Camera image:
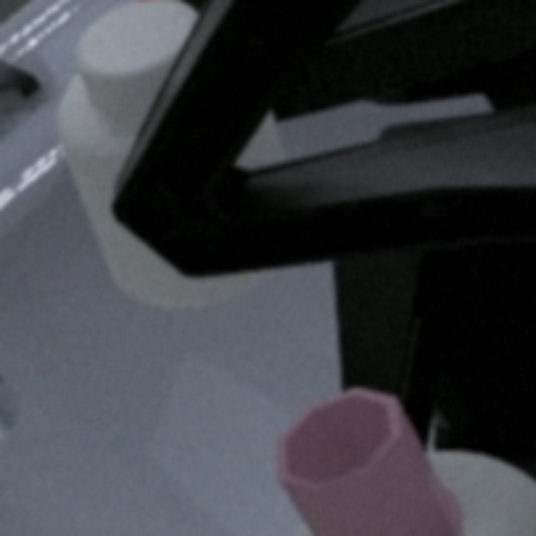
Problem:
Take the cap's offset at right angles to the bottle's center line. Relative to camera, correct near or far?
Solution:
Near
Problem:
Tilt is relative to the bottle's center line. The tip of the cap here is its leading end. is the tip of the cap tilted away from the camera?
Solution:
yes
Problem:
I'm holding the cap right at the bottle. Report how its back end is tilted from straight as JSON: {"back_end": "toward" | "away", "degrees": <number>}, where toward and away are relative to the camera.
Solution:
{"back_end": "toward", "degrees": 10}
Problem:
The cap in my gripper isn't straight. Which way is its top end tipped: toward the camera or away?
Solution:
Toward the camera.
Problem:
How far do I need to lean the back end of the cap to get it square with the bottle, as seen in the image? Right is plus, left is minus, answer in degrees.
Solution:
-9°
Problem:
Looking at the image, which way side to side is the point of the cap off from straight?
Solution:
Left
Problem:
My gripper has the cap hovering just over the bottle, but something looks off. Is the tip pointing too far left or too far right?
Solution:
Too far left.
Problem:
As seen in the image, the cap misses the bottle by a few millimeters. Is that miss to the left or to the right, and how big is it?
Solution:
To the left, 2.0 mm
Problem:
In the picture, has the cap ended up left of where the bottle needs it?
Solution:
Yes
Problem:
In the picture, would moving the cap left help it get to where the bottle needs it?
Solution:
No
